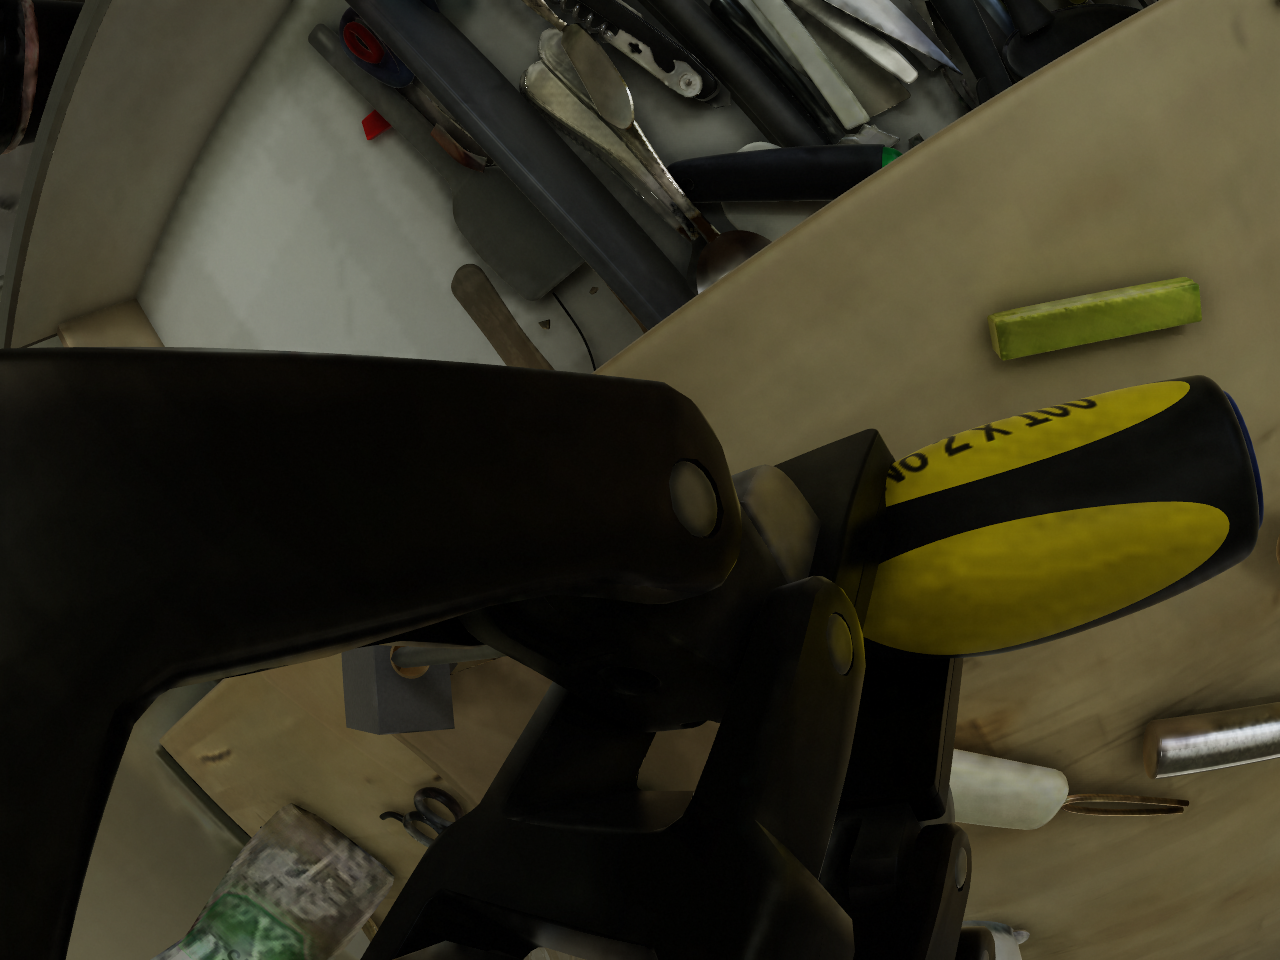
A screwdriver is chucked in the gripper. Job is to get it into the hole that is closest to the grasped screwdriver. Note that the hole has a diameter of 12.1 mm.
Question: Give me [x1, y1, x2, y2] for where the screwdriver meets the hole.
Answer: [320, 580, 450, 710]
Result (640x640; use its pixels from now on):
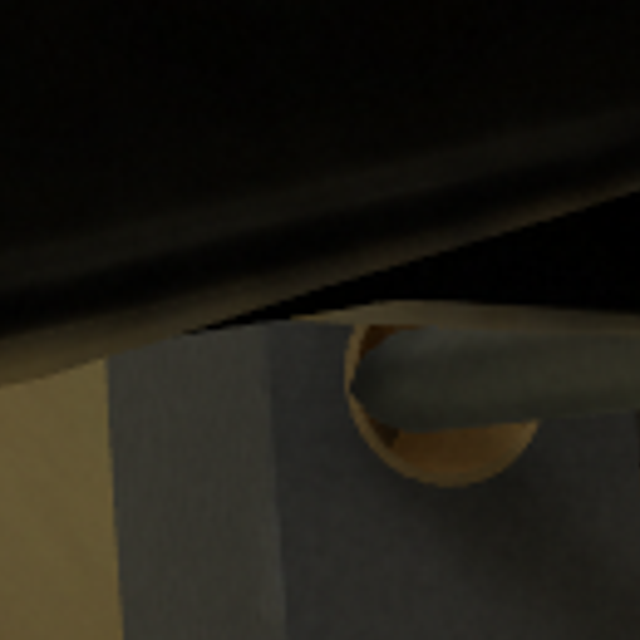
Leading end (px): (360, 388)
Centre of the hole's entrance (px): (446, 377)
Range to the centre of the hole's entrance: 20.5 cm
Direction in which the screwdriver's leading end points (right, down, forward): [-0.73, 0.28, 0.62]
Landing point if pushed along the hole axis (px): (351, 389)
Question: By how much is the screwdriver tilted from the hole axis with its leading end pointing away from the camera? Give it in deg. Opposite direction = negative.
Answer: -5.7
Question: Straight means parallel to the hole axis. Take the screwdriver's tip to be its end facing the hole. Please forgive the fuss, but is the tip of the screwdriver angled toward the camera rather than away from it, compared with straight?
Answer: Yes
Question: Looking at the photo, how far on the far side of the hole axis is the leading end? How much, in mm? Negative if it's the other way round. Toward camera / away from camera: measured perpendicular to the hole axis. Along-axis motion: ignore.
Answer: -6.5
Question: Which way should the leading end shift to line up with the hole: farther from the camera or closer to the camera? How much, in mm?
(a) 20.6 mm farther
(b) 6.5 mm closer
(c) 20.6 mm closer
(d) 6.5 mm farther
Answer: d
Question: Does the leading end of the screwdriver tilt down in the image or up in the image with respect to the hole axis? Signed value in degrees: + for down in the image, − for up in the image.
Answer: 0.7
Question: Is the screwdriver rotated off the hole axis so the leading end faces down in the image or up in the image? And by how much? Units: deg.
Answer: Down, 0.7 deg
